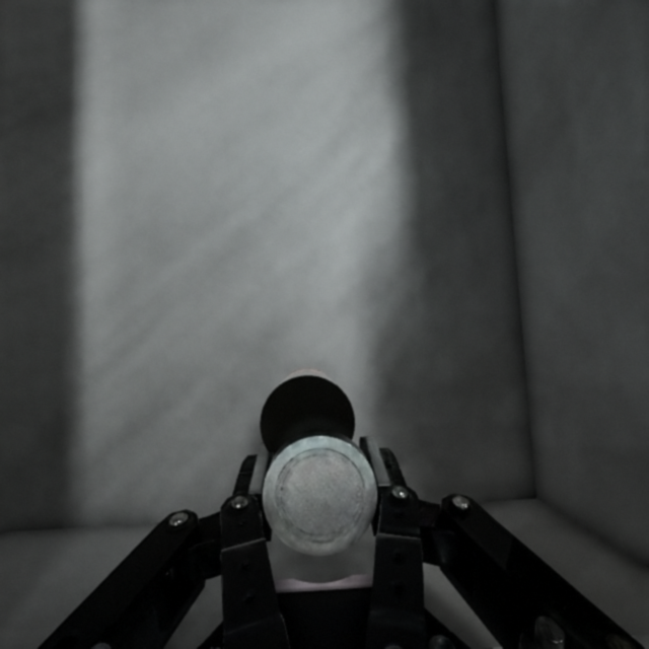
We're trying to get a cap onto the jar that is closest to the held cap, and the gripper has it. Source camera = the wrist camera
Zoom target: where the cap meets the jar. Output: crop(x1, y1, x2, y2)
crop(150, 319, 480, 649)
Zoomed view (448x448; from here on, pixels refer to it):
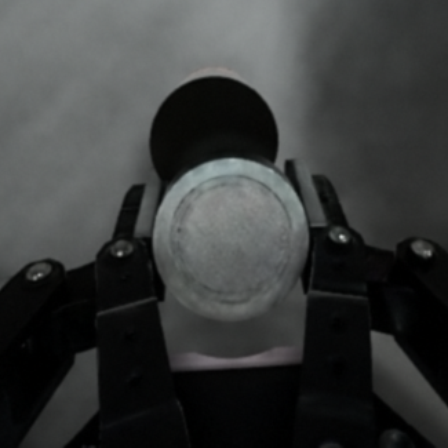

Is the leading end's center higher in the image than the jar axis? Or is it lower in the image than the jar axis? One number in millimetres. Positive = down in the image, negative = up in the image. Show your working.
Leading end at (230, 222), jar at (214, 141)
Gap along the axis ≈ 13.4 mm
Pushed straight on, it lands at (228, 207)
Its miss has a component of 66.8 px down in the image
Scale that way ≈ 3.31 px/mm
Offset = 66.8 / 3.31 = 20.2 mm
Final answer: 20.2

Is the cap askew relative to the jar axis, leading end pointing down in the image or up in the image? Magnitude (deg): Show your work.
Leading end at (230, 222)
10 mm back along its center line: (231, 235)
If it were straight, that would be at (231, 235)
The difference has a component of 0.3 px up in the image
At about 3.95 px/mm, that's 0.3 / 3.95 = 0.1 mm
Its back end leans asin(0.1 / 10) = 1° that way, so its leading end points down in the image
Final answer: 1° down

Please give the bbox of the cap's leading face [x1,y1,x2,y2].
[158, 149, 301, 298]

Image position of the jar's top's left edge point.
(148, 141)

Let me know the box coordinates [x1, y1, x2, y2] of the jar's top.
[148, 75, 279, 208]

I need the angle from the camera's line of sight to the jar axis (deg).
10
